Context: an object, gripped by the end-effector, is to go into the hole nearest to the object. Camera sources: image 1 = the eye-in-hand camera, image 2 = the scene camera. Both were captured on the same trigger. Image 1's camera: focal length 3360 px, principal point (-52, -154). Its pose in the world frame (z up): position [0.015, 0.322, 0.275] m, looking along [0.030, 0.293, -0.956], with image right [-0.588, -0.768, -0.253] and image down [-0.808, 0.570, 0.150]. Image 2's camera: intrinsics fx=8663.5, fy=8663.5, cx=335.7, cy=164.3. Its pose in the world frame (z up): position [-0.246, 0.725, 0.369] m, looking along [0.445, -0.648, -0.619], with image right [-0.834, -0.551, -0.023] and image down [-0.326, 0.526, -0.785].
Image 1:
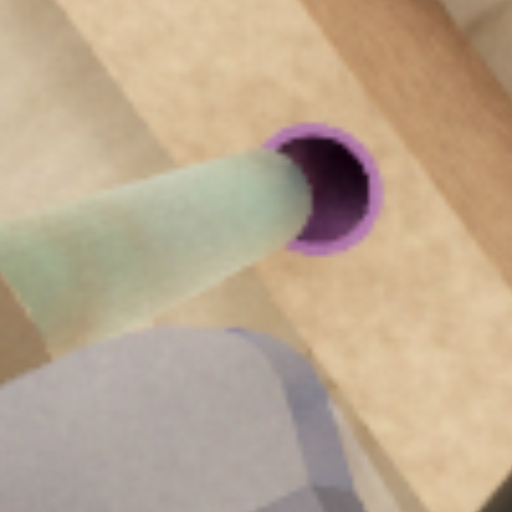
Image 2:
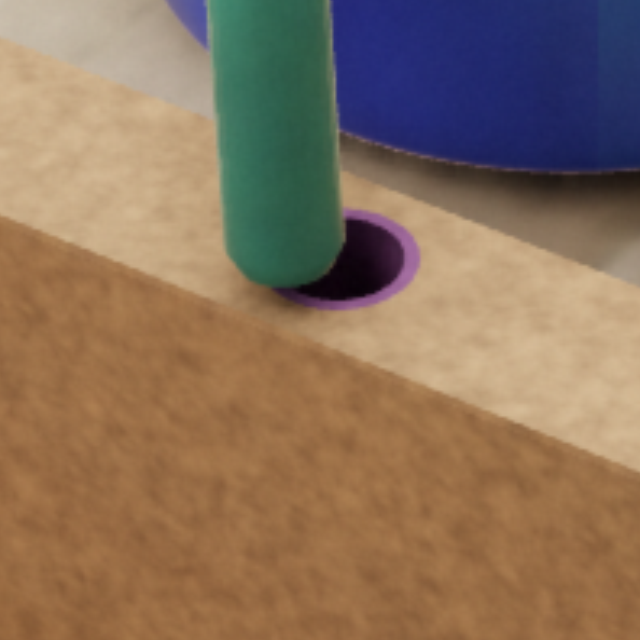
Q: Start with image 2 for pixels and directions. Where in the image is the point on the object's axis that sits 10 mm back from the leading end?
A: (275, 118)

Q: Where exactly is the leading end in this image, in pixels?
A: (285, 266)

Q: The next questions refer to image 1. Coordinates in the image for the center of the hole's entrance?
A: (314, 189)

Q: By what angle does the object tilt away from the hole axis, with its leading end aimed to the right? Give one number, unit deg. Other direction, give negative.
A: -2

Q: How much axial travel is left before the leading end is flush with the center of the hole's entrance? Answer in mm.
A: 1.0 mm

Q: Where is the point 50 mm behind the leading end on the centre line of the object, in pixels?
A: (154, 241)

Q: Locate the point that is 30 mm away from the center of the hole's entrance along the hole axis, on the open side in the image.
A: (244, 305)

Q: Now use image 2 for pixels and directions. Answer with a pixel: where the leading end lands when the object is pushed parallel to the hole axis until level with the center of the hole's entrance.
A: (286, 278)

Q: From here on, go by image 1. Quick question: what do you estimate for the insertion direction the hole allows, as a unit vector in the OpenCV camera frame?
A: [0.25, -0.15, 0.96]

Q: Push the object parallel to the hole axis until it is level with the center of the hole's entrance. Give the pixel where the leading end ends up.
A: (265, 195)

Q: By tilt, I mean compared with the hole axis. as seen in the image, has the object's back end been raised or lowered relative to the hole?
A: it's been raised.

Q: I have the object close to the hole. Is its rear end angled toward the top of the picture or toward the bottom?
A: Top

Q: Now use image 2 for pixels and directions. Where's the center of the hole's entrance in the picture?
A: (338, 258)

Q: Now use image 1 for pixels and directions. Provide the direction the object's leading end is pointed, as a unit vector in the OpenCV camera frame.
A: [0.22, 0.05, 0.97]

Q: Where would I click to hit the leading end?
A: (263, 199)

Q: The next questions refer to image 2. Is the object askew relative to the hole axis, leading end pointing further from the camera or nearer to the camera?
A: nearer

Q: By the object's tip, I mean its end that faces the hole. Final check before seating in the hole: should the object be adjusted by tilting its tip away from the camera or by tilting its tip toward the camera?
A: It should be adjusted by tilting its tip 12° away from the camera.

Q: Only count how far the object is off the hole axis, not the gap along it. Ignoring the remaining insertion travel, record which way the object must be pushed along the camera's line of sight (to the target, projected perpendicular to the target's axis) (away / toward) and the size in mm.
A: Away, 1.8 mm
